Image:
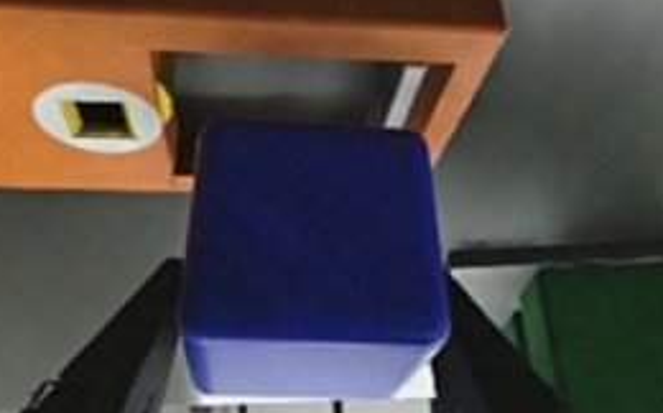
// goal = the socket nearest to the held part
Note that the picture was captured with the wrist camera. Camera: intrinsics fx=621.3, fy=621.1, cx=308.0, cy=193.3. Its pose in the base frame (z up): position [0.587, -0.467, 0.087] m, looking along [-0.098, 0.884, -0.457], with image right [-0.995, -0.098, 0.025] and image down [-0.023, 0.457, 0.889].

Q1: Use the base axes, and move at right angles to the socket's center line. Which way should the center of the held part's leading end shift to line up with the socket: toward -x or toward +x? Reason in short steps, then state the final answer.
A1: Move to the right ≈ -2.3 mm, along [-1.00, -0.10, 0.00]
Move away from the viewer ≈ 0.0 mm, along [-0.10, 1.00, 0.00]
x: -2.3 × -1.0 + 0.0 × -0.1 = 2.3 mm
Answer: +x
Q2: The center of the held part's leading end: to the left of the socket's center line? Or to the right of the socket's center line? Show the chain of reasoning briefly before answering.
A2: Leading end at [307, 174], socket at [294, 127]
Gap along the axis ≈ 11.4 mm
Pushed straight in, it lands at [305, 126]
Its miss has a component of 10.9 px to the right
Scale that way ≈ 4.75 px/mm
Offset = 10.9 / 4.75 = 2.3 mm
Answer: Right
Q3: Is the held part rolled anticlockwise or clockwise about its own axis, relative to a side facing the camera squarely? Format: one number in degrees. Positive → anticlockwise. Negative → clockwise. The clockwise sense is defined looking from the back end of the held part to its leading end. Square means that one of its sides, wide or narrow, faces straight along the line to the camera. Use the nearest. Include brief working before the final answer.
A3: Across its leading end, its midline runs from [209, 168] to [402, 179]
Square to the camera, that would run from [210, 173] to [403, 174]
So it's rolled about 6° clockwise
Answer: -6
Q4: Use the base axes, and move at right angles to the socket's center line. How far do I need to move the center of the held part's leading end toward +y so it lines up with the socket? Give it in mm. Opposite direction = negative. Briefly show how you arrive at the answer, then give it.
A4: Move to the right ≈ -2.3 mm, along [-1.00, -0.10, 0.00]
Move away from the viewer ≈ 0.0 mm, along [-0.10, 1.00, 0.00]
y: -2.3 × -0.1 + 0.0 × 1.0 = 0.2 mm
Answer: 0.2
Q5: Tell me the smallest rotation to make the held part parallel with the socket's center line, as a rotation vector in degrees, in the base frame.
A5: [-4, -2, 0]
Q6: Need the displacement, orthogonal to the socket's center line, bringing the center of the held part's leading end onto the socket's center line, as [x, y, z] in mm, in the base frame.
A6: [2.3, 0.3, 0.0]
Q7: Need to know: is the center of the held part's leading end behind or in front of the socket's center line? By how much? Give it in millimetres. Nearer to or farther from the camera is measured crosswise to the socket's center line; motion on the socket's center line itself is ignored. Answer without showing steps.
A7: 0.0 mm
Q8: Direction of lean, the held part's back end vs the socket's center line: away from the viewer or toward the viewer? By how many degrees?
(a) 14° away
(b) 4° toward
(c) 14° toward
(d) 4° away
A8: b
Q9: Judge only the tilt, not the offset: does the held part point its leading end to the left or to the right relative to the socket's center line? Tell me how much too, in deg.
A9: 1° right
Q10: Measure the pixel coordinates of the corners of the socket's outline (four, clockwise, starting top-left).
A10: [146, 51], [454, 64], [399, 181], [171, 175]
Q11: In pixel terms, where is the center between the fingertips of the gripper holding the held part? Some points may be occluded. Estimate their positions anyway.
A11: [304, 269]
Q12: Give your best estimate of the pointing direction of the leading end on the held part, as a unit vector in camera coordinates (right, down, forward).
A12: [0.00, -0.85, 0.52]
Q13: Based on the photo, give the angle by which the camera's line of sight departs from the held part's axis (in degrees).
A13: 57
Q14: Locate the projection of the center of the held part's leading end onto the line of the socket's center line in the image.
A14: [295, 174]
